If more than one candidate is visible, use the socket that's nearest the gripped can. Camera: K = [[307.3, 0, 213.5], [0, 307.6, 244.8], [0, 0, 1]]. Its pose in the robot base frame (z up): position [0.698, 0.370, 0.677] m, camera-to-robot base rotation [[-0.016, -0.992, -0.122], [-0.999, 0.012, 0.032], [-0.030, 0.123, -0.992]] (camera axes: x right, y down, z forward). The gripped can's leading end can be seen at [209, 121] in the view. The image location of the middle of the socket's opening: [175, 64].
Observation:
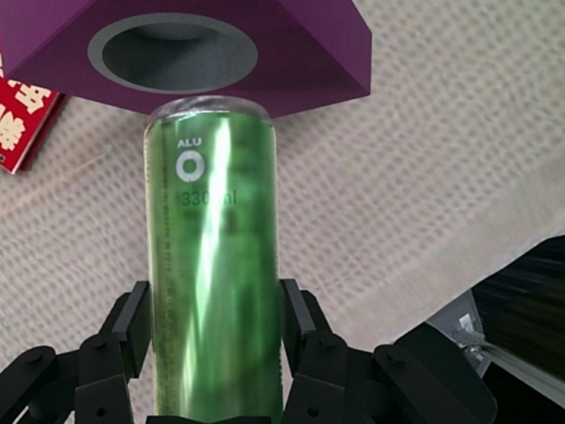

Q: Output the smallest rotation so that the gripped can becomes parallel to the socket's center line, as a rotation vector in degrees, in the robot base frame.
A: [0, -5, 0]
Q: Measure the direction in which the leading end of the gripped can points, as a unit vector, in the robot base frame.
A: [1.00, 0.02, -0.09]
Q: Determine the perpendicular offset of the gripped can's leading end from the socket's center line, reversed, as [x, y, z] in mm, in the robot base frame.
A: [-0.3, 13.1, 0.9]
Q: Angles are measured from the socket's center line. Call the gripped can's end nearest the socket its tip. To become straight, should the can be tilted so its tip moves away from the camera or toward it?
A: It should be tilted so its tip moves toward the camera.
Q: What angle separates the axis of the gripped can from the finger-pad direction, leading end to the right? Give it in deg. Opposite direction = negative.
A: -0.9
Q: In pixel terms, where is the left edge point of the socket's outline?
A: [105, 65]
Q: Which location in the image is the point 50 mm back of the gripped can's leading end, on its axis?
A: [213, 238]
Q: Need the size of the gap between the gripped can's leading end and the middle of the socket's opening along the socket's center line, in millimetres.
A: 23.1 mm
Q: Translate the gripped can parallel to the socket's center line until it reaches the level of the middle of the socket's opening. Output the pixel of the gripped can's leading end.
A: [206, 63]
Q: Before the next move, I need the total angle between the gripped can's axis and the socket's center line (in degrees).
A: 5.2°
